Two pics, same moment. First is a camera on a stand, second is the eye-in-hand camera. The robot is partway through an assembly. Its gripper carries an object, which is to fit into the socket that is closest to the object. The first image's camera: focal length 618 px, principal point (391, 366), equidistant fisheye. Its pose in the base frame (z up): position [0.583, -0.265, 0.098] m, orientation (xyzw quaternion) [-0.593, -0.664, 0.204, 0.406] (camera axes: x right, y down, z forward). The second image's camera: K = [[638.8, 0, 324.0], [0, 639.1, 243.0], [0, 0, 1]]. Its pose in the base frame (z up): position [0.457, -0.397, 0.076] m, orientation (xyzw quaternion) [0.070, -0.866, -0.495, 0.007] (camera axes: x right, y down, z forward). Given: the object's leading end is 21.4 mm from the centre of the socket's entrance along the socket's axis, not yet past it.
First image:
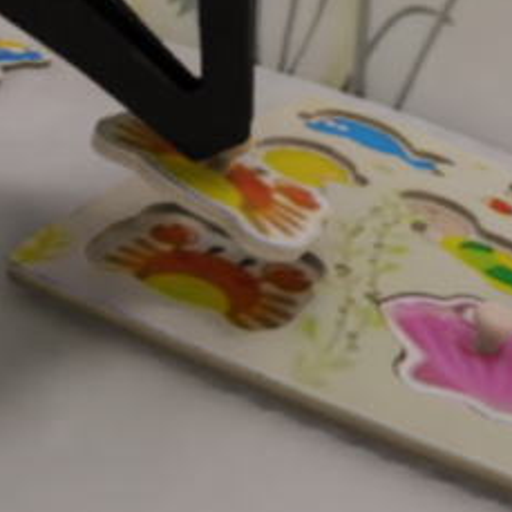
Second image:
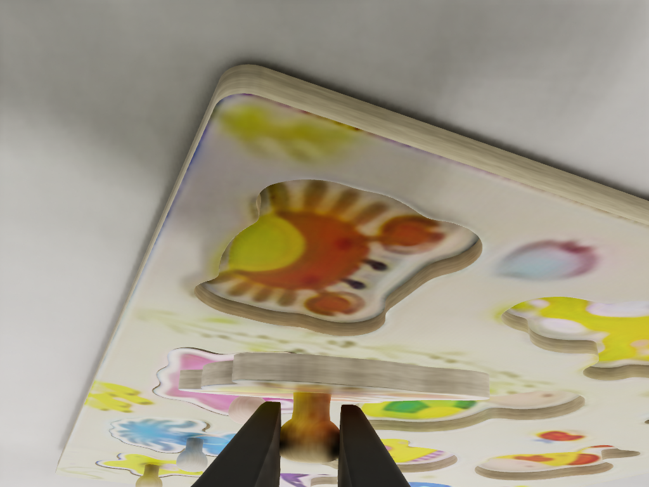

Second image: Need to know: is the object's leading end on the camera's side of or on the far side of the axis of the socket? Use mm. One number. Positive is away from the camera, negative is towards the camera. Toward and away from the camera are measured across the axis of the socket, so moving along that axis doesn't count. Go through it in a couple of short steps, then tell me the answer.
The second image: leading end at (320, 373), socket at (328, 274)
The first image: leading end at (214, 180), socket at (208, 256)
Let g be the gap along the axis, d the offset away from the second image's camera, and s the offset to the right in the second image
s ≈ -0.4 mm
In the second image it looks 18.1 mm out along the axis: 0.88 g + 0.47 d = 18.1
In the first image it looks -1.8 mm across the axis (right is positive): 1.0 d + 0.03 s = -1.8
Solving: g = 21.5 mm, d = -1.8 mm
Answer: -1.8

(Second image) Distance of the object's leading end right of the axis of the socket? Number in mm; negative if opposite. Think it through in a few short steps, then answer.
Leading end at (320, 373), socket at (328, 274)
Gap along the axis ≈ 21.4 mm
Pushed straight in, it lands at (326, 270)
Its miss has a component of 1.7 px left
Scale that way ≈ 4.96 px/mm
Offset = 1.7 / 4.96 = 0.3 mm
Answer: -0.3

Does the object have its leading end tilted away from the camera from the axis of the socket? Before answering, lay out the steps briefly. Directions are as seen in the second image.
Leading end at (320, 373)
10 mm back along its center line: (317, 430)
If it were straight, that would be at (316, 428)
The difference has a component of 3.7 px away from the camera
At about 1.46 px/mm, that's 3.7 / 1.46 = 2.5 mm
Its back end leans asin(2.5 / 10) = 14° that way, so its leading end points towards the camera
Answer: No
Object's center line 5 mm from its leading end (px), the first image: (223, 162)
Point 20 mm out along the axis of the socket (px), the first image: (220, 186)
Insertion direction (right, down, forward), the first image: [-0.30, 0.75, 0.59]
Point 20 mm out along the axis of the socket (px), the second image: (322, 369)
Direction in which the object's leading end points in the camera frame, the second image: [0.05, -0.96, 0.28]
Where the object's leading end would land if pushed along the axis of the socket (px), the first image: (201, 255)
